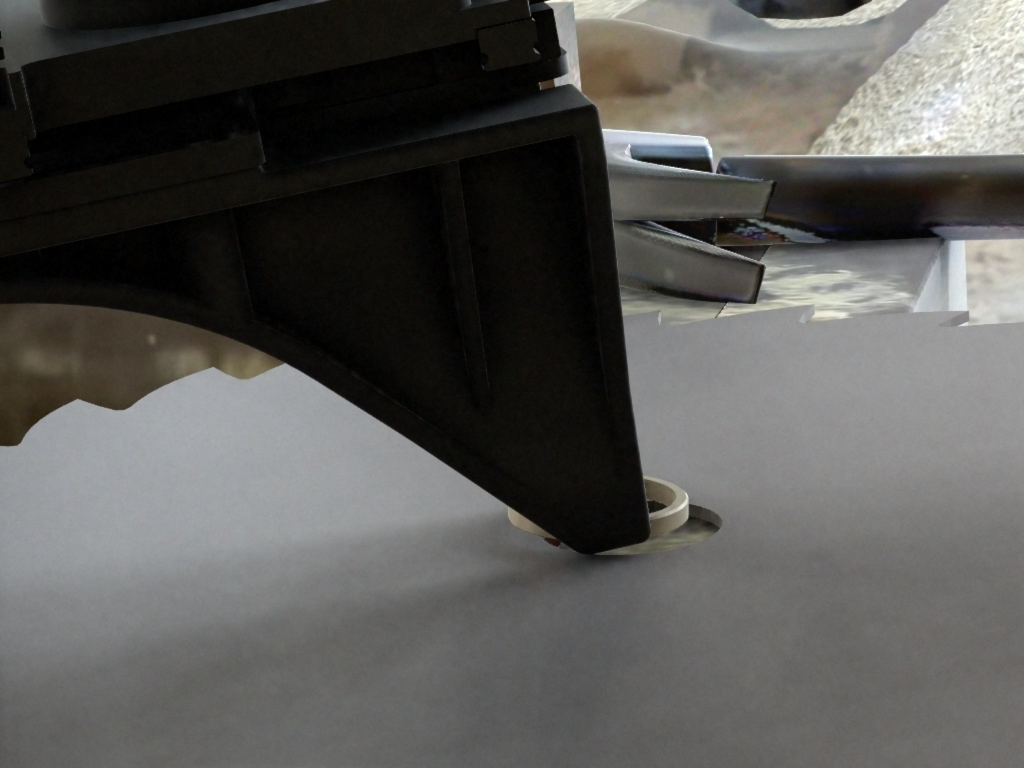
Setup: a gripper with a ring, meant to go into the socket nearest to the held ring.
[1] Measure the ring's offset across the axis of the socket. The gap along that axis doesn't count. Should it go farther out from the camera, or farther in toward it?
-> Farther in toward the camera, 2.4 mm.
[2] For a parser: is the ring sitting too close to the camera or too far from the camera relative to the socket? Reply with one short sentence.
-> It is too far from the camera.
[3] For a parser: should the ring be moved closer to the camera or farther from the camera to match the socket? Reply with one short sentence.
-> It should be moved closer to the camera.
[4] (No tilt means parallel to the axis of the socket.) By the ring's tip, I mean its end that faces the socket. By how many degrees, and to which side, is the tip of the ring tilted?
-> 3° to the left
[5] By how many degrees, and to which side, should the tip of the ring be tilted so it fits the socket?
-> 3° to the right
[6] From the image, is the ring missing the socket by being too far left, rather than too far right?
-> Yes
